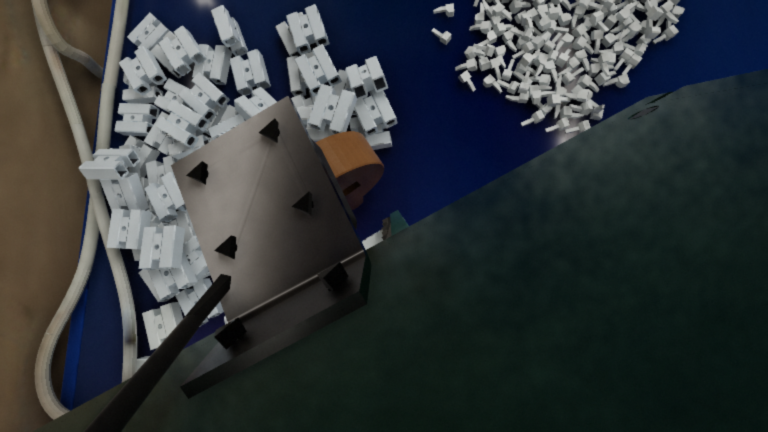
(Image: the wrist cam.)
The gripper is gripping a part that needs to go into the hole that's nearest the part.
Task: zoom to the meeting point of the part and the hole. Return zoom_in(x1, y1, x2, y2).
zoom_in(280, 150, 410, 280)
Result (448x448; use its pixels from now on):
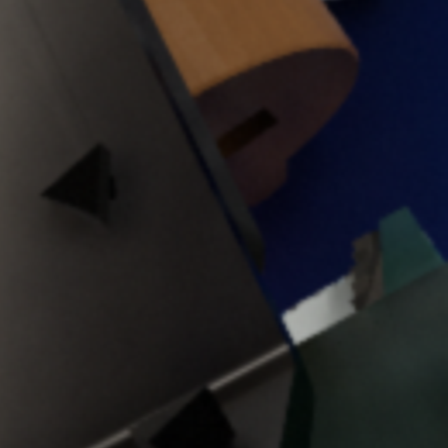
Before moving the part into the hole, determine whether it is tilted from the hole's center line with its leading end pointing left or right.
Right
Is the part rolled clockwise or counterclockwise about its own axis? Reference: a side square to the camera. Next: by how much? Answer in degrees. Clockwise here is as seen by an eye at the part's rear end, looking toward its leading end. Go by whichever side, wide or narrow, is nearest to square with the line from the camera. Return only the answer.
Counterclockwise, 9°
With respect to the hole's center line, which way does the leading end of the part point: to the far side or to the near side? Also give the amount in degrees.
Far side, 7°
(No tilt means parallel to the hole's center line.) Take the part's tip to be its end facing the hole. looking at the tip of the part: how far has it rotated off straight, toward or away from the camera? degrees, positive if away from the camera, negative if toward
+7°
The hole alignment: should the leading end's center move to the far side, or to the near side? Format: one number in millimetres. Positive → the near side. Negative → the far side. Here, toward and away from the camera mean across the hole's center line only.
+5.2
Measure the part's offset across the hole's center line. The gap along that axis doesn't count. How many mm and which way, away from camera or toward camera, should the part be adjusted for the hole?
5.2 mm toward the camera.
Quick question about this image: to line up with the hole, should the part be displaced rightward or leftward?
It should be displaced leftward.
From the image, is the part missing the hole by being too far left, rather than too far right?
No
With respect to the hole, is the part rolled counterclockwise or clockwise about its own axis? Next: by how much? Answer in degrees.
Counterclockwise, 2°
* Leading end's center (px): (315, 302)
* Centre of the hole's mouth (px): (203, 161)
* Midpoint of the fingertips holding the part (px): (336, 354)
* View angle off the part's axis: 74°
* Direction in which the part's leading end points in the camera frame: [-0.45, -0.84, 0.31]
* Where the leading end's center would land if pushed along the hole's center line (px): (224, 161)
